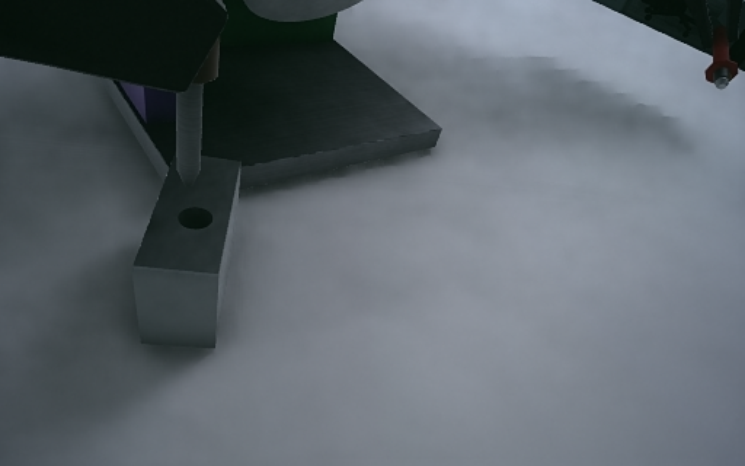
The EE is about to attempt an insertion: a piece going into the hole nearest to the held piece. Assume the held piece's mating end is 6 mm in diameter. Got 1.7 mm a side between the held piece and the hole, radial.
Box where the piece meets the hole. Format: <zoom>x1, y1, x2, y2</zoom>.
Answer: <zoom>50, 70, 240, 260</zoom>
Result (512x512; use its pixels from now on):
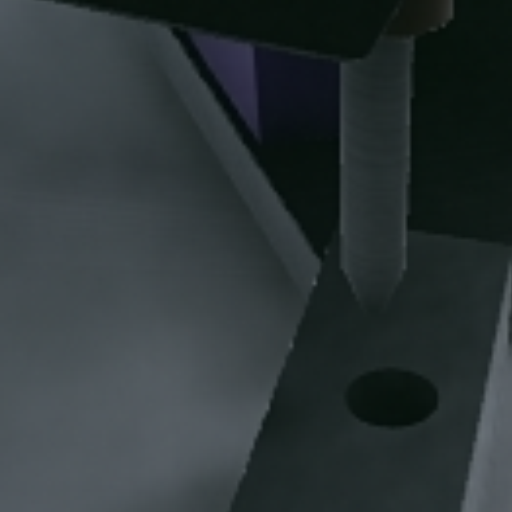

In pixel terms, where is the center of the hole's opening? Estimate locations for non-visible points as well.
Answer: x=392, y=397

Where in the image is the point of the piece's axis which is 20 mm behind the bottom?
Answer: x=375, y=147

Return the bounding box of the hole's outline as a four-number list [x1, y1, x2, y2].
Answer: [345, 368, 438, 427]

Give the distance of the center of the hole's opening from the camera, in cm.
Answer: 14.7 cm

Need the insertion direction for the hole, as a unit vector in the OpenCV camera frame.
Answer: [-0.24, 0.72, 0.65]

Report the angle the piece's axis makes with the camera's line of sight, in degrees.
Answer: 50.7

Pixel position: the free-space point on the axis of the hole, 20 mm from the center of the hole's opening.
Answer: x=393, y=244

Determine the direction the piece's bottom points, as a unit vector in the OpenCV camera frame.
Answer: [-0.26, 0.71, 0.65]

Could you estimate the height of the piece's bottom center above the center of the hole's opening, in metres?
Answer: 0.0078

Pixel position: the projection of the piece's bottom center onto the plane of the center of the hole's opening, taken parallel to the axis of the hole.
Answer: x=373, y=367

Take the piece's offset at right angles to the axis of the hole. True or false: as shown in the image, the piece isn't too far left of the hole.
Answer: False

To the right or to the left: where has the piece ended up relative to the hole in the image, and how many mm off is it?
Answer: To the left, 1.9 mm

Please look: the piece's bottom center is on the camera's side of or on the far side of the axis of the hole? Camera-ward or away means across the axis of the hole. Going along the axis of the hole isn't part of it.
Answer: Far side

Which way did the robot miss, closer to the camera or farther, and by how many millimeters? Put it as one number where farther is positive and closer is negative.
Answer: +4.8 mm

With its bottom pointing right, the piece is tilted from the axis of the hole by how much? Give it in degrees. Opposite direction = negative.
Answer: -0.9

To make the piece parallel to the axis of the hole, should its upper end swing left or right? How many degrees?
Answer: 0.9° left
